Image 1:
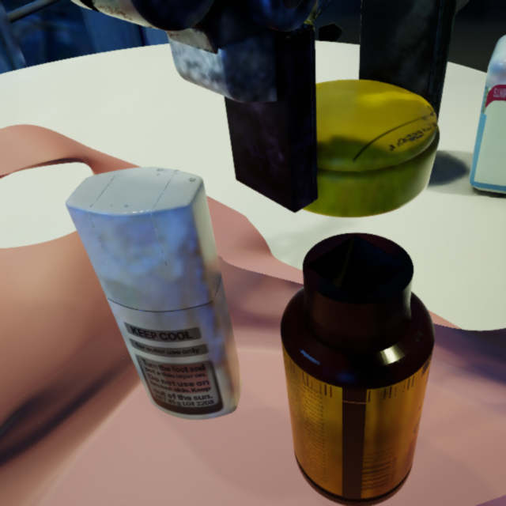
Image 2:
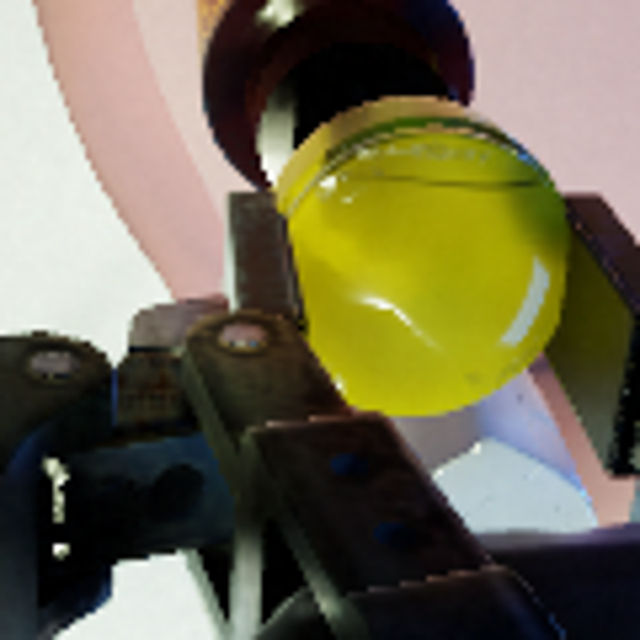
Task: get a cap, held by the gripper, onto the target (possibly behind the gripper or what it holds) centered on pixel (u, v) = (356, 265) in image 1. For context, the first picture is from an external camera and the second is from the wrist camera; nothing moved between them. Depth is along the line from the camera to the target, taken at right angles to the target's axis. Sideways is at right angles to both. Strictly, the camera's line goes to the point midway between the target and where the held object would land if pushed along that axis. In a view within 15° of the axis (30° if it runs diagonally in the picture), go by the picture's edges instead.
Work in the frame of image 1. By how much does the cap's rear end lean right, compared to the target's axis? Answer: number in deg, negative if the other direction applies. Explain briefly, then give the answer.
Leading end at (346, 167)
10 mm back along its center line: (348, 131)
If it were straight, that would be at (346, 130)
The difference has a component of 1.7 px right
At about 4.27 px/mm, that's 1.7 / 4.27 = 0.4 mm
Its rear end leans asin(0.4 / 10) = 2° that way, so its leading end points left
Answer: 2
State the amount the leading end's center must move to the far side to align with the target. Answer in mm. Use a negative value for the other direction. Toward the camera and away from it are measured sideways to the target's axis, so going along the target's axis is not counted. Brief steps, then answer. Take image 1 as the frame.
Image 1: leading end at (346, 167), target at (356, 265)
Image 2: leading end at (405, 240), target at (359, 137)
Let g be the gap along the axis, d the offset away from image 1's camera, and s the offset to the right in image 1
s ≈ -3.1 mm
In image 1 it looks 24.6 mm out along the axis: 0.76 g + 0.65 d + 0.01 s = 24.6
In image 2 it looks 0.9 mm across the axis (right is positive): -0.95 d - 0.31 s = 0.9
Solving: g = 32.4 mm, d = 0.1 mm
Answer: -0.1
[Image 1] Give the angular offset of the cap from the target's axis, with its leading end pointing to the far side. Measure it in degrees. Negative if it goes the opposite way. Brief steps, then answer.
Leading end at (346, 167)
10 mm back along its center line: (348, 131)
If it were straight, that would be at (346, 130)
The difference has a component of 1.2 px to the near side
At about 1.89 px/mm, that's 1.2 / 1.89 = 0.6 mm
Its rear end leans asin(0.6 / 10) = 3° that way, so its leading end points to the far side
Answer: 3
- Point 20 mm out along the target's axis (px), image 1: (358, 208)
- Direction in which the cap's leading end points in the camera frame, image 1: [0.08, 0.73, 0.68]
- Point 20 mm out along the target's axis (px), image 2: (378, 187)
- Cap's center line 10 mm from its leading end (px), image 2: (419, 268)
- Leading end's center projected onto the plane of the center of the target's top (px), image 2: (371, 151)
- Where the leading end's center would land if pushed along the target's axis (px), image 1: (345, 265)
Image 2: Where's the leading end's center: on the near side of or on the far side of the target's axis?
Far side
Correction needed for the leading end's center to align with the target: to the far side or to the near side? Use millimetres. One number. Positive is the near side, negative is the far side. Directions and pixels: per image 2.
3.0
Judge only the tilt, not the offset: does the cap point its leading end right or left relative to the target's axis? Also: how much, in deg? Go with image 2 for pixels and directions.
3 degrees left
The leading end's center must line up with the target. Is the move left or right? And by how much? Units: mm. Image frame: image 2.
0.9 mm left
